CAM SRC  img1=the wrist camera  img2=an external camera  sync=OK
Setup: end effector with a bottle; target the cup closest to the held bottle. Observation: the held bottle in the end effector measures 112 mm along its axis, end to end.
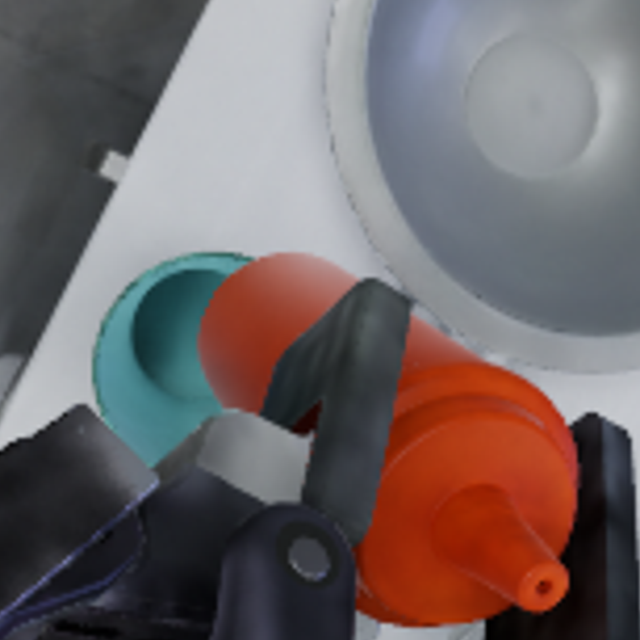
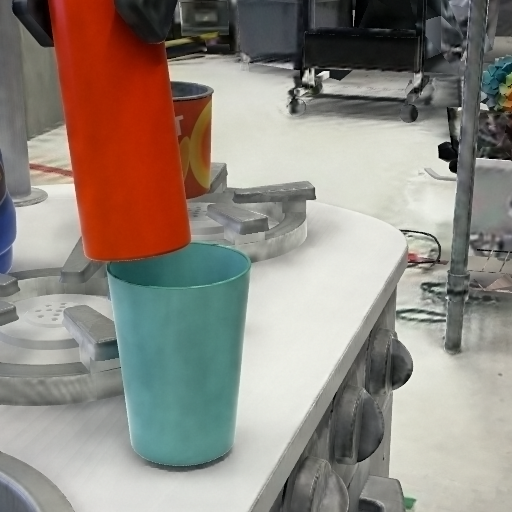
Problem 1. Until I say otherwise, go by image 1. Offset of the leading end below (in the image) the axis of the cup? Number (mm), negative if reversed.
-7.5
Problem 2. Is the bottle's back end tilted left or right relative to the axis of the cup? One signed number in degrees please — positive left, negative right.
-6
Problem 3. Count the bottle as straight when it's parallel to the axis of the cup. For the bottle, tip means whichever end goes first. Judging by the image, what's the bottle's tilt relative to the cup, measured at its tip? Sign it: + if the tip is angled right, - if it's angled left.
-6°
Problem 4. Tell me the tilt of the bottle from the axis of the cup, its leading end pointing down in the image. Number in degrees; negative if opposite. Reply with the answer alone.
-7
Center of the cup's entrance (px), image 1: (214, 371)
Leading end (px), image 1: (286, 338)
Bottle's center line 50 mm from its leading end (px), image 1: (362, 416)
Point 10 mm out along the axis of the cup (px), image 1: (217, 379)
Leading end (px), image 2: (138, 249)
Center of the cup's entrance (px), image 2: (179, 263)
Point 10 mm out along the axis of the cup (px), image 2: (178, 234)
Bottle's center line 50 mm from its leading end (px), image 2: (117, 95)
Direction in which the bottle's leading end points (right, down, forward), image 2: [0.11, 0.97, 0.21]
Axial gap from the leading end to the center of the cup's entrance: 7.9 mm
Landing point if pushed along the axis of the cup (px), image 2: (139, 272)
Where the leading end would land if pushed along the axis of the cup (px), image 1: (281, 334)
